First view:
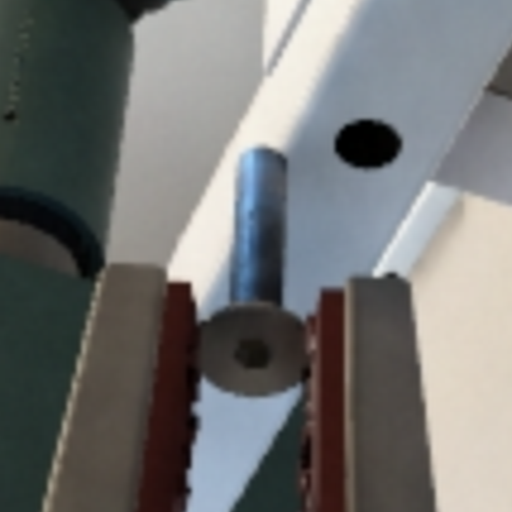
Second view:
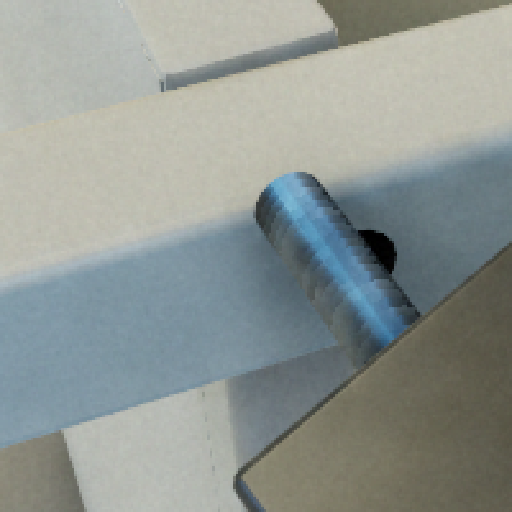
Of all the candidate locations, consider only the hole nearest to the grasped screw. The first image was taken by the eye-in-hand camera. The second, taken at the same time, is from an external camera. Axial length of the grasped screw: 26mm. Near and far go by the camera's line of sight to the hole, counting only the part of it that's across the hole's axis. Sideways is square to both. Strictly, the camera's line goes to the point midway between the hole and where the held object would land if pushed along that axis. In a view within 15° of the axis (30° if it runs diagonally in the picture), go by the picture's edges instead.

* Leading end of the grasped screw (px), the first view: (262, 161)
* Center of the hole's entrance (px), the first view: (368, 144)
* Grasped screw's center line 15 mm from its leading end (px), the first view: (257, 267)
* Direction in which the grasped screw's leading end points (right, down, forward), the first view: [0.02, -0.51, 0.86]
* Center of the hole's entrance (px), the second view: (353, 267)
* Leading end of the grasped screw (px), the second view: (285, 197)
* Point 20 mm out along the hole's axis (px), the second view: (488, 494)
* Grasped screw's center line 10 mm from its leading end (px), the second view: (355, 295)
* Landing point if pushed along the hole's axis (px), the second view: (278, 187)
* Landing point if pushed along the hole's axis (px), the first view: (262, 153)
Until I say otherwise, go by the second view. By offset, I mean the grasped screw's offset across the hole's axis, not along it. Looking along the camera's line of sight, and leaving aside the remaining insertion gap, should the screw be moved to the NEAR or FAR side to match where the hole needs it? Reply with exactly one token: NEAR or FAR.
FAR
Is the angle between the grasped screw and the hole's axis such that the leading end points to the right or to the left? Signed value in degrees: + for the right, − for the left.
-4
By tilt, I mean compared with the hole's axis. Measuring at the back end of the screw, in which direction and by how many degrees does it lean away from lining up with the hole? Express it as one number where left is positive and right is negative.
-4°
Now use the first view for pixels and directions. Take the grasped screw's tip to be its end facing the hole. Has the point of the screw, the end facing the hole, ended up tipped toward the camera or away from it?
Away from it
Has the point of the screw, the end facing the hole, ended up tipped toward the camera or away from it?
Away from it
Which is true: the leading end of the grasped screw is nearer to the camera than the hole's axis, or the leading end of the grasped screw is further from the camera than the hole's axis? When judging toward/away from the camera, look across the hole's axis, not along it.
Further
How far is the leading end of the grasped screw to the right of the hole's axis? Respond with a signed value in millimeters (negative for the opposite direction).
-10.0
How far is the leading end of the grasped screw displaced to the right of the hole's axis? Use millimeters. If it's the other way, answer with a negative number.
-10.0
